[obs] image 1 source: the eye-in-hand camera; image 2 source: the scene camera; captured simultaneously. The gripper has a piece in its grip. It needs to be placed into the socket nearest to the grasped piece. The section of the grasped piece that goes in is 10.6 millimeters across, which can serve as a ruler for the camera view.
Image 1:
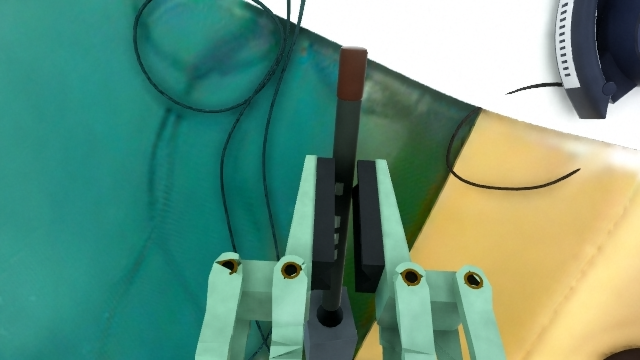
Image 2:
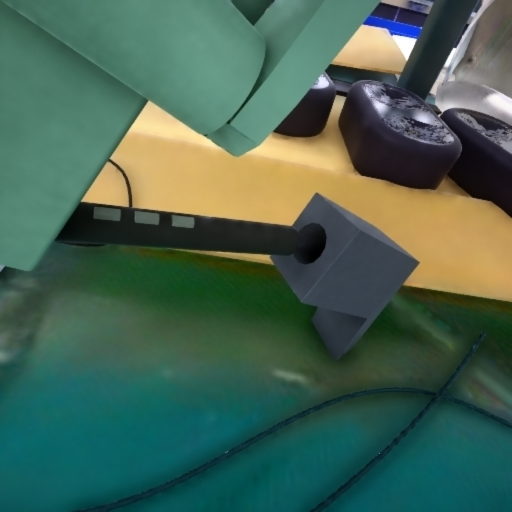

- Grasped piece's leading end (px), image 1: [330, 305]
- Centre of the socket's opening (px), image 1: [329, 314]
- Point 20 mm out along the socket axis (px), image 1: [332, 296]
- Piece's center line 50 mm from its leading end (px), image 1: [337, 230]
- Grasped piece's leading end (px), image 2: [291, 241]
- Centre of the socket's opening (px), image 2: [308, 243]
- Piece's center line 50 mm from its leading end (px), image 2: [139, 227]
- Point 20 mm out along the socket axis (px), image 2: [268, 226]
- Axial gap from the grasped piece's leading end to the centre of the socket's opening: 7.5 mm
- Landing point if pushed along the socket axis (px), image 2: [305, 246]
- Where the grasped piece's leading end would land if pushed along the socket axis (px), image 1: [329, 311]

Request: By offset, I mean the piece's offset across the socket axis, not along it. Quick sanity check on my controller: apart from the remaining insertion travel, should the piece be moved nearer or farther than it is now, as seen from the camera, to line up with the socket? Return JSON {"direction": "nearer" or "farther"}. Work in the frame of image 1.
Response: {"direction": "nearer"}

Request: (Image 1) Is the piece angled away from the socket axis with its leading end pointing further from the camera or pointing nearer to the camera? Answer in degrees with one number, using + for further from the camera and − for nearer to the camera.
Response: -16.5

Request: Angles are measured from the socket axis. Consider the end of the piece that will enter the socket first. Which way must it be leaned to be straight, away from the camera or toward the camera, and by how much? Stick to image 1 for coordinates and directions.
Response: Away from the camera, 16.5°

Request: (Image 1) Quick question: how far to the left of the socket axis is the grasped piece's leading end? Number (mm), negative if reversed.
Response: 0.3

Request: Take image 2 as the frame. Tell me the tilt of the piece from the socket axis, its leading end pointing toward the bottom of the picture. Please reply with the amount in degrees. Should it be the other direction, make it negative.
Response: -14.3
